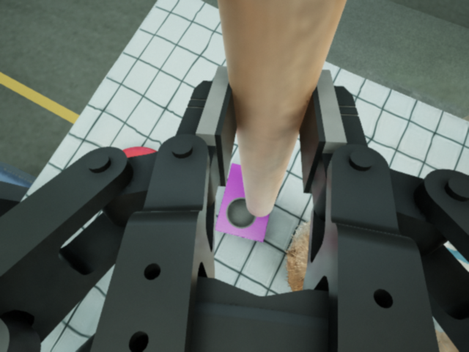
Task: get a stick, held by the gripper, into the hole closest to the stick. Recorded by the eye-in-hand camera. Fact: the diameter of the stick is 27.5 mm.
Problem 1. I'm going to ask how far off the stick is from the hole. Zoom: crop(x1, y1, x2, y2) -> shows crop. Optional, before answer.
crop(210, 160, 310, 260)
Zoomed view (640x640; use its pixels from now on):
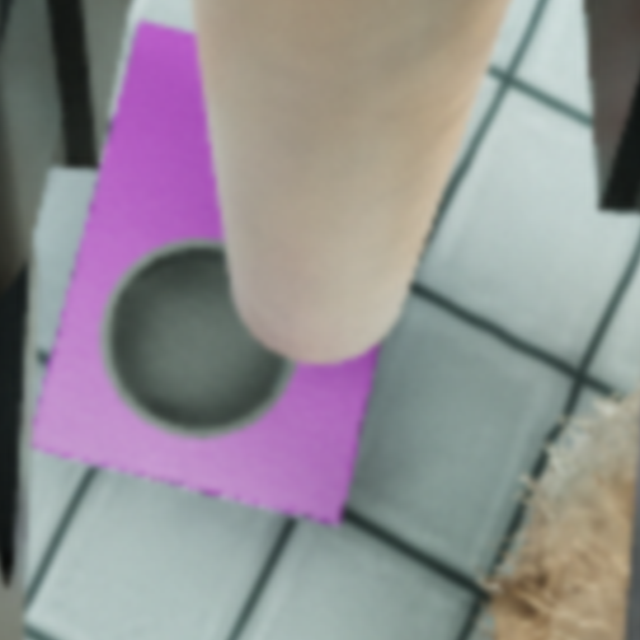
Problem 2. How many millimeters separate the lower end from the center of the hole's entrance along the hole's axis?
Hard to tell from nearly end-on: roughly 18 to 48 mm. A side view would settle it.
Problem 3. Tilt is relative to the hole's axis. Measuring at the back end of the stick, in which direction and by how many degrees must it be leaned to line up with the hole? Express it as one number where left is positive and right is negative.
-3.9°
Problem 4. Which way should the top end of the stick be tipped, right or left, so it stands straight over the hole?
It should be tipped right.
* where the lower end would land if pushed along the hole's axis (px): [304, 297]
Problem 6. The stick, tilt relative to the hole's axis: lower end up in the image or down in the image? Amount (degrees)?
4.7° down
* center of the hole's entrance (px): [199, 337]
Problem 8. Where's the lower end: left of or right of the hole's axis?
right
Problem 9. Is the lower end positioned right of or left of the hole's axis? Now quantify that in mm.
18.3 mm right
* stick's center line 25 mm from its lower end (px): [321, 243]
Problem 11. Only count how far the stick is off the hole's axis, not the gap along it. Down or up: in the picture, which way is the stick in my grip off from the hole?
up
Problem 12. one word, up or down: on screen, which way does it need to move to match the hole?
down
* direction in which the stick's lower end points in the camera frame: [0.07, 0.31, 0.95]
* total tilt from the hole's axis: 6.1°
